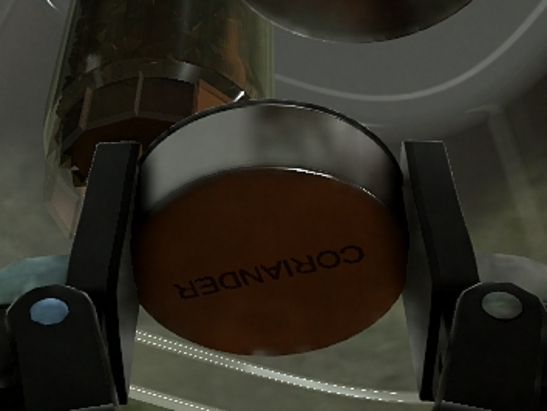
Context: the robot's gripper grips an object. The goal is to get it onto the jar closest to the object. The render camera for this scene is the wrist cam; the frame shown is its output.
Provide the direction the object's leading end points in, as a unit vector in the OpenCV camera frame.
[0.02, -0.67, 0.74]

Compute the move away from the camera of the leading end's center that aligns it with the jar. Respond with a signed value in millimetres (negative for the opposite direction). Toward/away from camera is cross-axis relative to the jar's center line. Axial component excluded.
6.6

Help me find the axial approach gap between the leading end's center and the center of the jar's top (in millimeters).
6.9 mm

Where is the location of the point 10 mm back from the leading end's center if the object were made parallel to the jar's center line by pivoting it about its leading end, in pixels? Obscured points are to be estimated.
(265, 248)

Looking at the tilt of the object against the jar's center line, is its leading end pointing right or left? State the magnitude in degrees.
Left, 1°

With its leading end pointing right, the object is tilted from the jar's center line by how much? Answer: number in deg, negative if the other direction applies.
-1

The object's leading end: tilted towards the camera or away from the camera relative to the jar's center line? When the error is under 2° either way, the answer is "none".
none

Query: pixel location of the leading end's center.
(265, 203)
